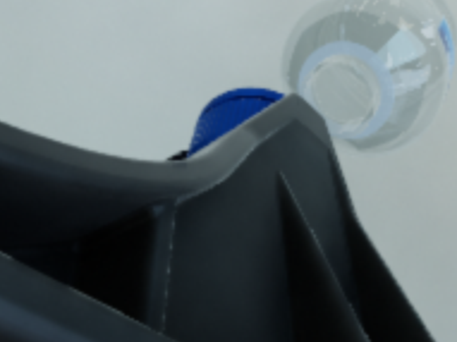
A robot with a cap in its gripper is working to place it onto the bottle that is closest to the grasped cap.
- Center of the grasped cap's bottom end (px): [258, 137]
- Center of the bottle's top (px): [335, 100]
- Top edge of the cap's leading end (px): [253, 86]
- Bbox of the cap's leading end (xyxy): [196, 86, 321, 183]
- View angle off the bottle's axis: 21°
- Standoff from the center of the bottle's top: 48.0 mm
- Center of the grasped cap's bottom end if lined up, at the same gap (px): [287, 154]
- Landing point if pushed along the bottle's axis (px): [312, 87]
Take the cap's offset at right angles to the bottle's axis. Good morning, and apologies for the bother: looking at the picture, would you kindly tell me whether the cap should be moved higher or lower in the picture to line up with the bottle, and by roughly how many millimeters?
Lower, by 3.4 mm
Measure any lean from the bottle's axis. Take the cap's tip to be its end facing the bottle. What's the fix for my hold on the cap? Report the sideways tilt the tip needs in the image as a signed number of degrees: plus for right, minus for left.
10°
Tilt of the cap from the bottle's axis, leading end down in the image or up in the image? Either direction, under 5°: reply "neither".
Up
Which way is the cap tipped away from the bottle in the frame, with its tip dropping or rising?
rising
